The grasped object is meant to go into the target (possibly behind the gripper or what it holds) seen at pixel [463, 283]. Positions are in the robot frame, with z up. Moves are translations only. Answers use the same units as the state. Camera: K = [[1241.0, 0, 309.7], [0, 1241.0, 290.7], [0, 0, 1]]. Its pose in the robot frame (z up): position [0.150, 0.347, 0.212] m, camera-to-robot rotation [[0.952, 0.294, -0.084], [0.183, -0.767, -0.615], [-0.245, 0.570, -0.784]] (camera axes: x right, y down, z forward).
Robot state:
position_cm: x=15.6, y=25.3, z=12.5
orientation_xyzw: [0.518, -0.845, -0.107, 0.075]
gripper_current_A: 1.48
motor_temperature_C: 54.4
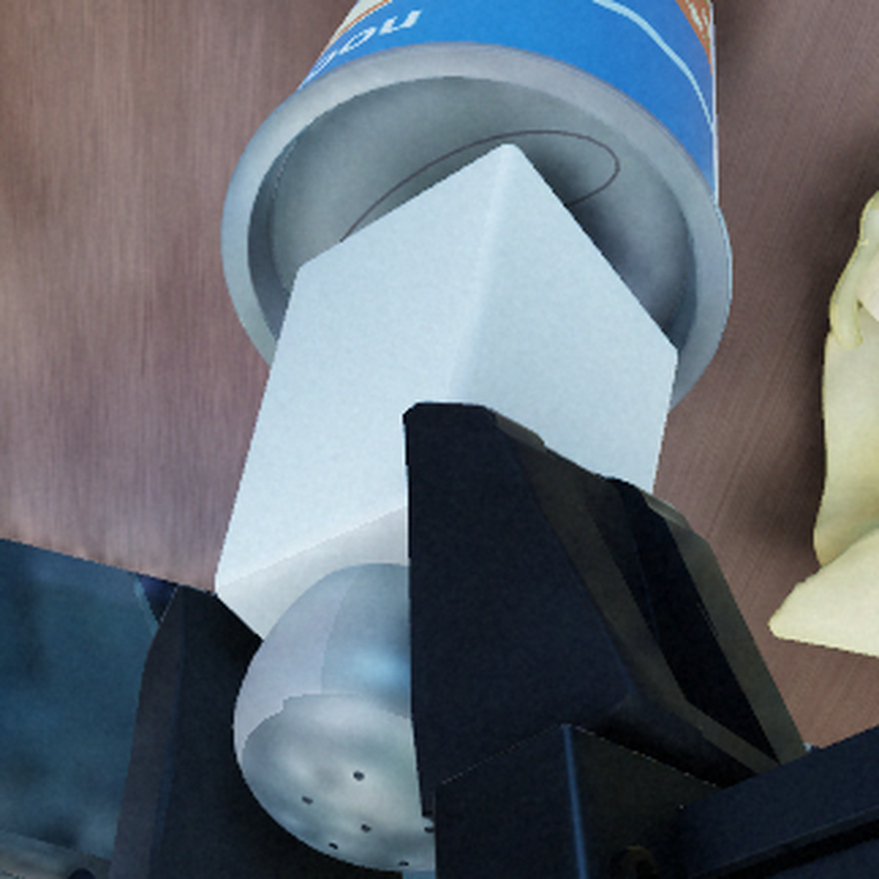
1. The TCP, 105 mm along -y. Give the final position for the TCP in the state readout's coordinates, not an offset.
x=15.6, y=14.8, z=12.5
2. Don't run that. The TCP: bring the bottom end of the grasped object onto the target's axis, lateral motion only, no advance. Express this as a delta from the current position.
x=-0.3, y=0.0, z=0.0
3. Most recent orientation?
[0.518, -0.845, -0.107, 0.075]
